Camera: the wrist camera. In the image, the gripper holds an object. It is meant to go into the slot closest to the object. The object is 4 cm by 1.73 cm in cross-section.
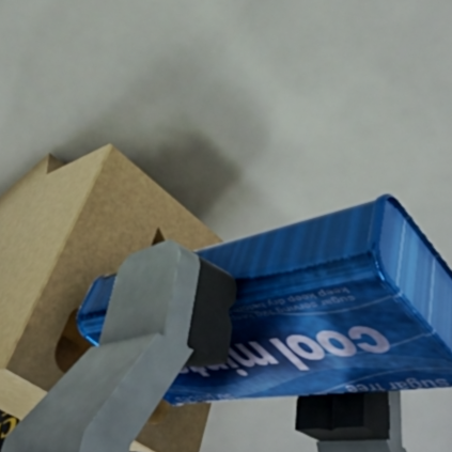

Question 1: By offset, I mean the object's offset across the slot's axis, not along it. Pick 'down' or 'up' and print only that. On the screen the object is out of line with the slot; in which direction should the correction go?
down

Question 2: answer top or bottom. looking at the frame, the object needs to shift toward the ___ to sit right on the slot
bottom

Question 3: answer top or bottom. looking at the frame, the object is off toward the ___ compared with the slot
top

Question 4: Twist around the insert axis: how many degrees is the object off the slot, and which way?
5°, clockwise

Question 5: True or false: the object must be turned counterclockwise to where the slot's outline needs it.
True

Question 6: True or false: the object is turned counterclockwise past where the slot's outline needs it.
False

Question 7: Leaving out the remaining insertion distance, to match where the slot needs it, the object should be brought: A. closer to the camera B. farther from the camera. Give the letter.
B

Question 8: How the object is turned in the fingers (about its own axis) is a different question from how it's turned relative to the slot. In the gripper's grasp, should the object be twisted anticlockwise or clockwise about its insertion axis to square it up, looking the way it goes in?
Anticlockwise

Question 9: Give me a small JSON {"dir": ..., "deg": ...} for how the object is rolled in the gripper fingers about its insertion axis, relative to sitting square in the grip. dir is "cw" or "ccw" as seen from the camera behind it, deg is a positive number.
{"dir": "cw", "deg": 13}
